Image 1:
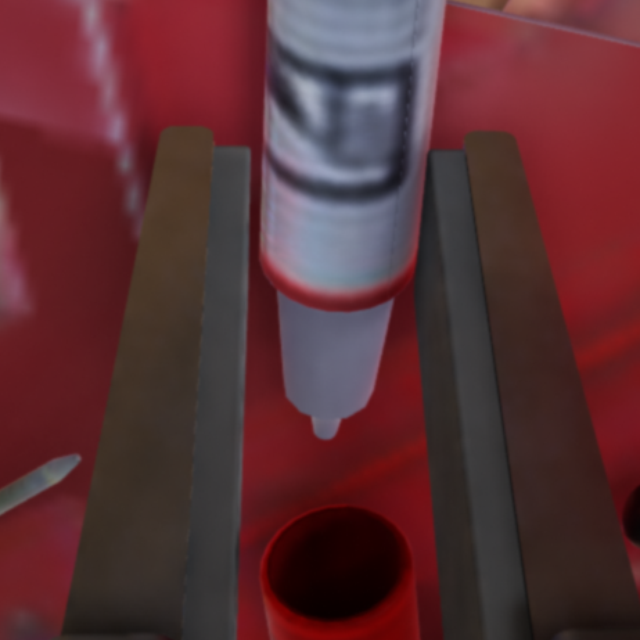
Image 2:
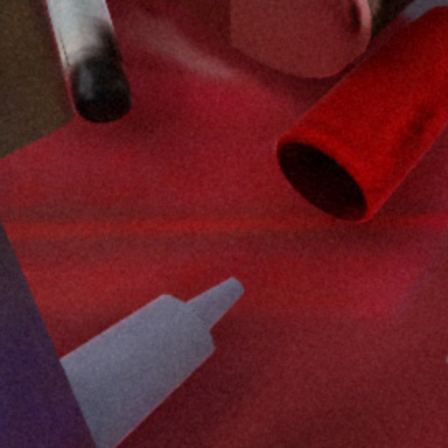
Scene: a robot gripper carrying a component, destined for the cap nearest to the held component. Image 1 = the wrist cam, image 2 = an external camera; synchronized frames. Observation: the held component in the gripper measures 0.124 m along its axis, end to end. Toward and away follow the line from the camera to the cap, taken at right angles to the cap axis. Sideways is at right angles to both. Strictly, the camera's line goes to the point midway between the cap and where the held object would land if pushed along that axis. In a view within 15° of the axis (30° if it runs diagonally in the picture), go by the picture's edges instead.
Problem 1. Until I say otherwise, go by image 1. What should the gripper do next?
Swing the component's rear end 8° left and 6° to the far side, pivoting on its leading end. Shift the component 2.9 mm to the near side. Then slide it straight in.
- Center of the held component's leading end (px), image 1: [325, 430]
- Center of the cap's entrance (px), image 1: [336, 562]
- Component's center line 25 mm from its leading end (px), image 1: [341, 249]
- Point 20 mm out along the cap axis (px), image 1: [320, 422]
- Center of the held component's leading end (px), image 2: [237, 285]
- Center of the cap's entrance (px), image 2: [321, 182]
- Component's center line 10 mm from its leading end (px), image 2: [162, 342]
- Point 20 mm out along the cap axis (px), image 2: [208, 299]
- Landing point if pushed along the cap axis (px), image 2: [323, 194]
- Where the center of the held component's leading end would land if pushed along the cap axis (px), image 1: [337, 539]
